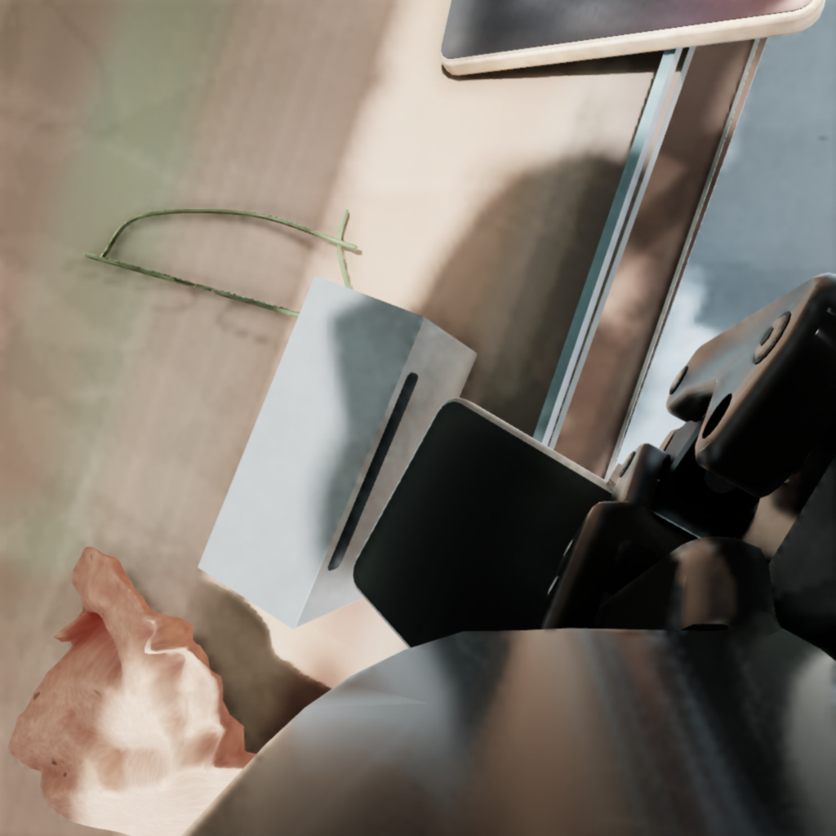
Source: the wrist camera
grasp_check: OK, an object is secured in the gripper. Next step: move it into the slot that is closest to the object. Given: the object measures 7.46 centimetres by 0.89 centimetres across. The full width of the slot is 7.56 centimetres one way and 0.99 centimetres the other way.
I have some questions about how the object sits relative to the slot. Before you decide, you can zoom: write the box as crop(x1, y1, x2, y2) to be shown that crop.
crop(220, 320, 570, 670)
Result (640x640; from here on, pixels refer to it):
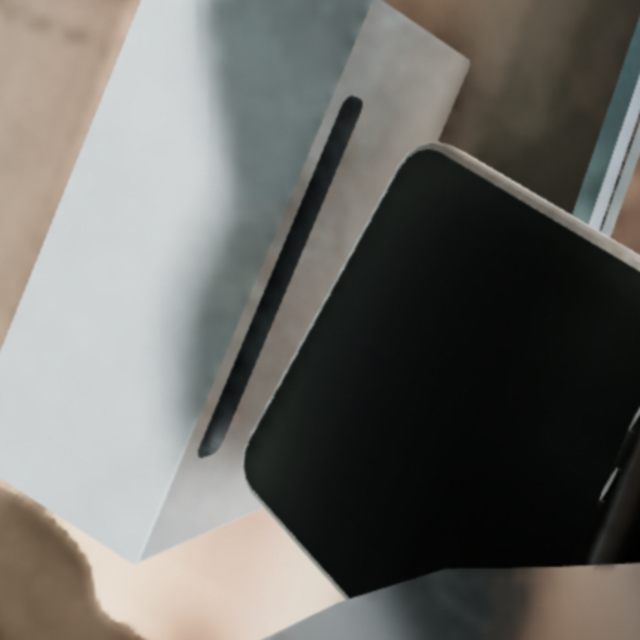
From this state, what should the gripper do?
Swing the object's rear end 10° up in the image and 22° farther from the camera, pivoting on its leading end. Then guide it straight in.
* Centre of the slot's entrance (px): [280, 278]
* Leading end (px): [333, 305]
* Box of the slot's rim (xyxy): [197, 95, 362, 454]
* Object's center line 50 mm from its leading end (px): [517, 458]
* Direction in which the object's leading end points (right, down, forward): [-0.60, -0.40, 0.69]
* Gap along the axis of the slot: 12 mm
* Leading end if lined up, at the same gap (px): [332, 305]
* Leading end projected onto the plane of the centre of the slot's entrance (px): [280, 278]
